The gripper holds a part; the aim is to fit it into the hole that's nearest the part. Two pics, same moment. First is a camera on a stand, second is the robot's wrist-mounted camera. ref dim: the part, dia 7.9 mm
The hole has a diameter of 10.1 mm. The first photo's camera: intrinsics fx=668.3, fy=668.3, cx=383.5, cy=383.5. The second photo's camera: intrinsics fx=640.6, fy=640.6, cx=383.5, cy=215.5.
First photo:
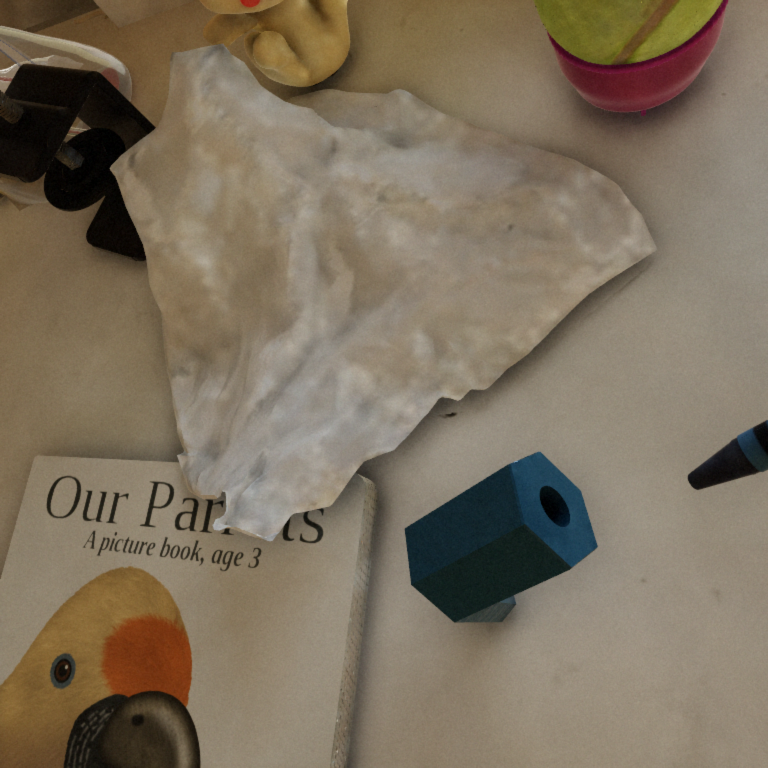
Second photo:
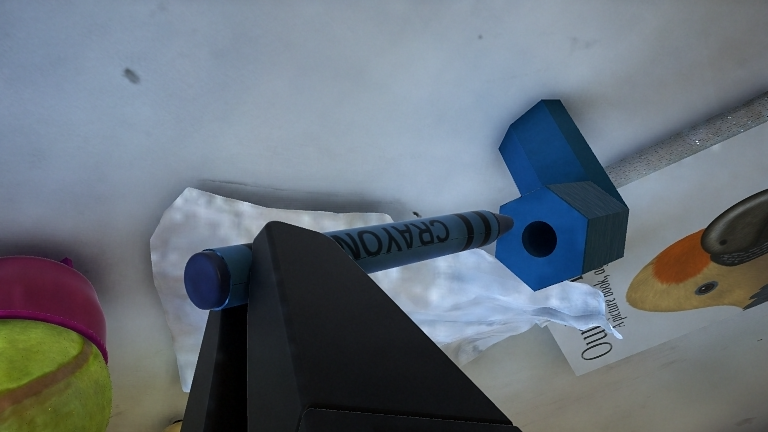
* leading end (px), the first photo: (691, 482)
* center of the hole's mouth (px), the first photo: (554, 506)
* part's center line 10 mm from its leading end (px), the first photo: (738, 459)
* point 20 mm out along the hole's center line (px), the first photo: (628, 466)
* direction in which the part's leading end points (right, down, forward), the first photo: [-0.62, 0.53, 0.58]
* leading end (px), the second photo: (507, 223)
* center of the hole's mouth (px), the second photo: (539, 239)
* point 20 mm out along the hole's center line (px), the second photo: (506, 247)
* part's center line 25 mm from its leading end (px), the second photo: (451, 233)
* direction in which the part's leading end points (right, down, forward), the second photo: [0.60, -0.08, 0.79]
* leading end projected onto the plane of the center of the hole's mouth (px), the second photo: (555, 213)
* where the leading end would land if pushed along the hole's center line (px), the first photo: (576, 539)

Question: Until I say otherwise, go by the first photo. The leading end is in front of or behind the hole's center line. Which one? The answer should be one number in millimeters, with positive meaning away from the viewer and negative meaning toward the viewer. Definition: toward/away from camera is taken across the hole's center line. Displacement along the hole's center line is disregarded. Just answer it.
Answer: +1

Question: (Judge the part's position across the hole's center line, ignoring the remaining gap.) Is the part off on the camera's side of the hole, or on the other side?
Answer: the other side
